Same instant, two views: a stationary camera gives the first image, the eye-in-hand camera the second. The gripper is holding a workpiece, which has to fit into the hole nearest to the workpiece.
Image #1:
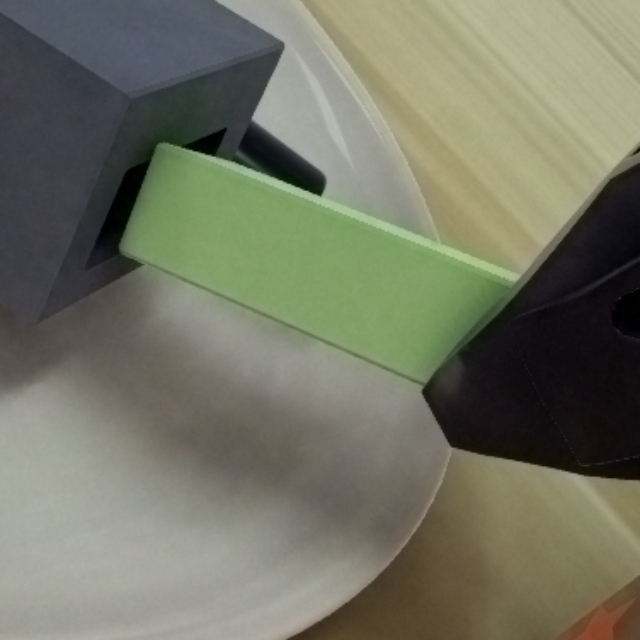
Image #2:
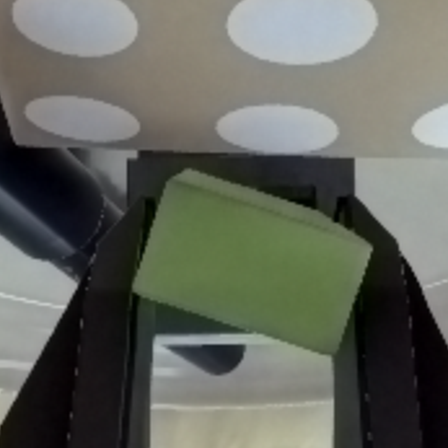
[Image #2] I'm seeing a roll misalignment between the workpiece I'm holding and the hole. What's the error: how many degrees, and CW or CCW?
19° CW
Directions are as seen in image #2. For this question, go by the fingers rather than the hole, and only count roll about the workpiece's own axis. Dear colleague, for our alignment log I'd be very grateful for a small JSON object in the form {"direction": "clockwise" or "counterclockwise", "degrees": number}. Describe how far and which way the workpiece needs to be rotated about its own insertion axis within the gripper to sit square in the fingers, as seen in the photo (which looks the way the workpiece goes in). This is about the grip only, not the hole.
{"direction": "counterclockwise", "degrees": 19}
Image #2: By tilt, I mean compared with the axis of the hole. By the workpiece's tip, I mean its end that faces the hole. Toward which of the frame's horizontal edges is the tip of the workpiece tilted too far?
Toward the top edge
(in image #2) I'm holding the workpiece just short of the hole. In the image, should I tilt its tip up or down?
Down
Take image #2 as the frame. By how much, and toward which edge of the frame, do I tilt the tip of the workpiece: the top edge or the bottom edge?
12° toward the bottom edge
